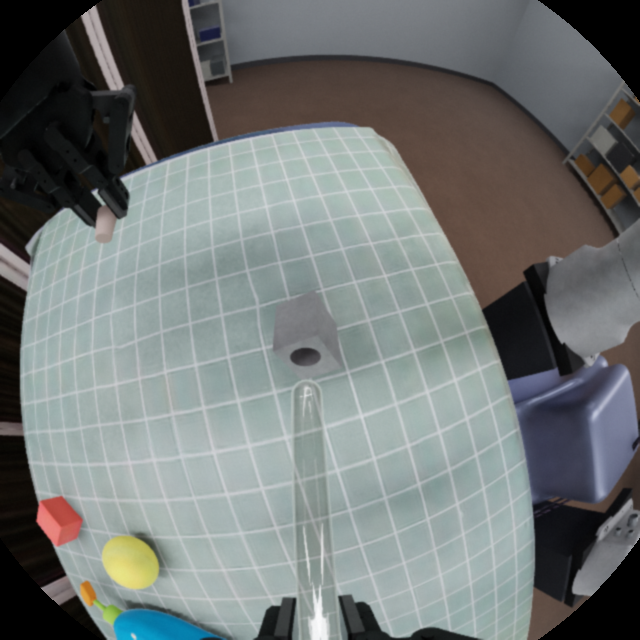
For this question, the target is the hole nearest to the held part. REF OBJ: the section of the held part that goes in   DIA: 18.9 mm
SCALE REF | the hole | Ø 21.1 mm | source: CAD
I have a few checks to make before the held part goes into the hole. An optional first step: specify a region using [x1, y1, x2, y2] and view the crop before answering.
[220, 310, 420, 510]
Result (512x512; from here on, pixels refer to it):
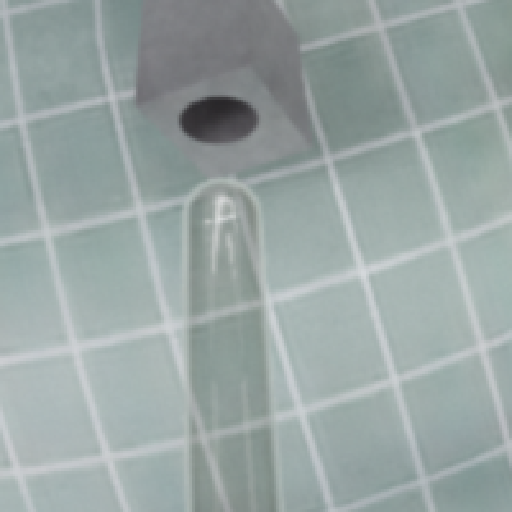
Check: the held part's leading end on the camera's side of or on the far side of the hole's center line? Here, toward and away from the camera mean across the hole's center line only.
camera's side
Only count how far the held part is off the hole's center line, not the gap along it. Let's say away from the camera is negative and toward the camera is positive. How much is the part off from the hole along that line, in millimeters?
+2 mm
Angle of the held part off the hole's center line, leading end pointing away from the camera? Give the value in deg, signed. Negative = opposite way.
0
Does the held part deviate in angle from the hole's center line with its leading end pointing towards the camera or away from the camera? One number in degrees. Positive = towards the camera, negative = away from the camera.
0
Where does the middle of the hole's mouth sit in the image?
[218, 121]
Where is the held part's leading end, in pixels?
[220, 183]
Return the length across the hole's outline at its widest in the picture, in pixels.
79 px
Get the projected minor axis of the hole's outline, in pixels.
47 px
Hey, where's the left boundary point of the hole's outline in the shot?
[179, 122]
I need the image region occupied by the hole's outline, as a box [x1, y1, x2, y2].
[179, 96, 258, 143]
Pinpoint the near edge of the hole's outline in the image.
[218, 96]
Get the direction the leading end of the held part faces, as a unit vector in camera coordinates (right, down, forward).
[-0.06, -0.71, 0.71]
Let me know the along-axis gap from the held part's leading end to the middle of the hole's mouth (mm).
21 mm
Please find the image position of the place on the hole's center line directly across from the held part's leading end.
[221, 188]
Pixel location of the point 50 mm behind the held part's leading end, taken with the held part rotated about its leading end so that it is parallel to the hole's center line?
[229, 380]
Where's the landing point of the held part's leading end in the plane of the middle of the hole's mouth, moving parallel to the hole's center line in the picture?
[218, 116]
